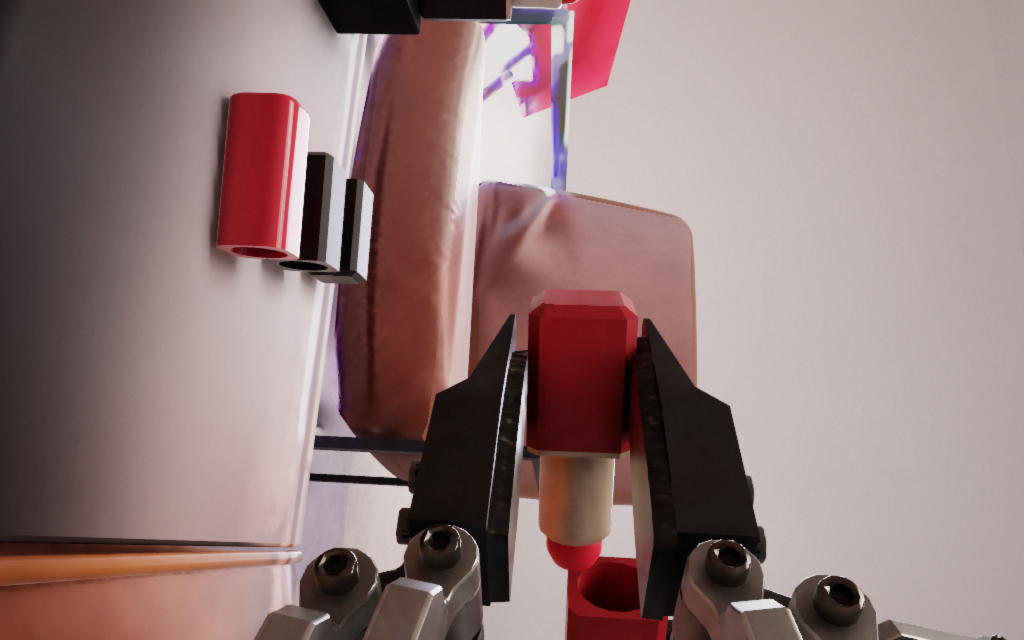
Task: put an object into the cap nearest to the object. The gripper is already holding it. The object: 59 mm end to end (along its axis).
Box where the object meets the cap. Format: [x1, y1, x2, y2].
[430, 320, 750, 640]
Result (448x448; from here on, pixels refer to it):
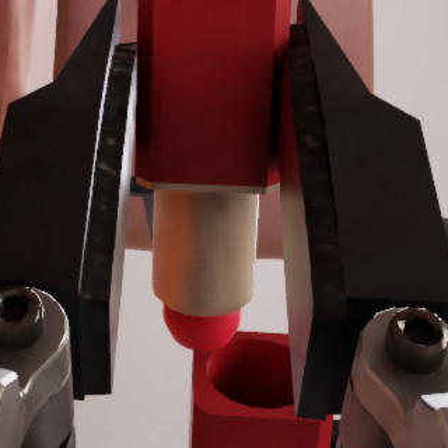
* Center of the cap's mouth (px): [260, 372]
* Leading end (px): [200, 343]
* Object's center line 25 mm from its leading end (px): [206, 193]
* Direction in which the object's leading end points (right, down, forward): [-0.01, 0.97, 0.23]
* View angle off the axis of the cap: 53°
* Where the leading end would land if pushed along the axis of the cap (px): [199, 367]
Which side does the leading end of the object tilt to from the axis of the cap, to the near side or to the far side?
Near side
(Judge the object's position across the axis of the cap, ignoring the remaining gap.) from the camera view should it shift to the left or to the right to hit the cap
to the right
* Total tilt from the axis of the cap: 5°
